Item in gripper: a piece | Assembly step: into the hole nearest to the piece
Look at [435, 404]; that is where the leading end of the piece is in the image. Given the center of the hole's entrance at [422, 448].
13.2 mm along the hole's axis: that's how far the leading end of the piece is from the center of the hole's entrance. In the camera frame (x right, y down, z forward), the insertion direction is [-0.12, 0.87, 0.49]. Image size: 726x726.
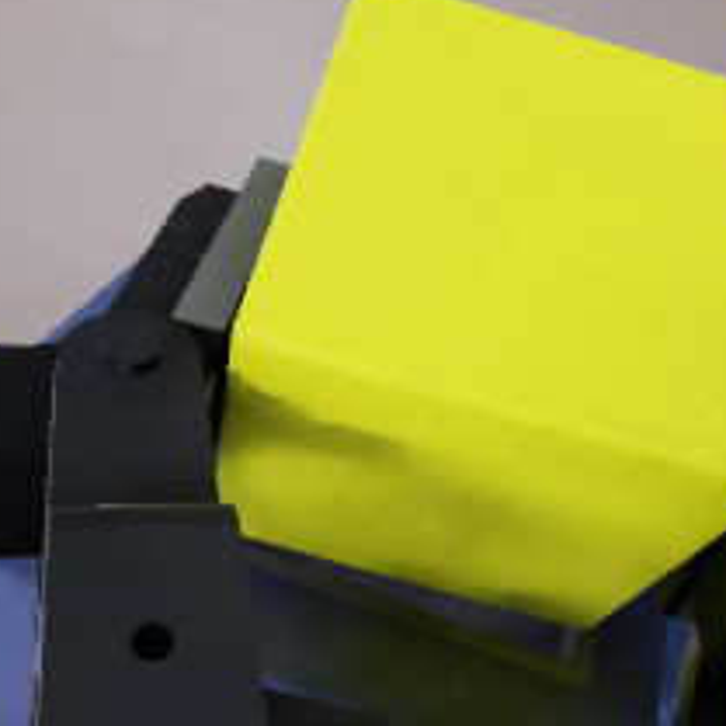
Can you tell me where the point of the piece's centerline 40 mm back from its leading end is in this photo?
[519, 241]

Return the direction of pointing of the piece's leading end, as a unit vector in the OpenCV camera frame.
[-0.18, 0.58, 0.79]

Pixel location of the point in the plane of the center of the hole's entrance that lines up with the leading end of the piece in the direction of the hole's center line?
[422, 474]

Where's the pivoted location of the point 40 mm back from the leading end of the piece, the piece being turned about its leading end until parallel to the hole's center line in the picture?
[483, 143]

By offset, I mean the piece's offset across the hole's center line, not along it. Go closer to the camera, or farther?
Farther.

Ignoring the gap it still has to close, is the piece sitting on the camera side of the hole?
Yes

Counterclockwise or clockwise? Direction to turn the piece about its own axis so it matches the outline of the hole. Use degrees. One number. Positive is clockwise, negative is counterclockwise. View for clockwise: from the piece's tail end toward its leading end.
11

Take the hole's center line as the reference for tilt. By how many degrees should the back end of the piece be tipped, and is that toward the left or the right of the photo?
8°, toward the left.

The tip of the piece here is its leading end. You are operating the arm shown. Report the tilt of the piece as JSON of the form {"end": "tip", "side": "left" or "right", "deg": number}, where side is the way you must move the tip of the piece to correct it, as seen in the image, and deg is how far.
{"end": "tip", "side": "right", "deg": 8}

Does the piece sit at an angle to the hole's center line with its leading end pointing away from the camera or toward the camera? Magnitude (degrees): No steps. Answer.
Away, 23°
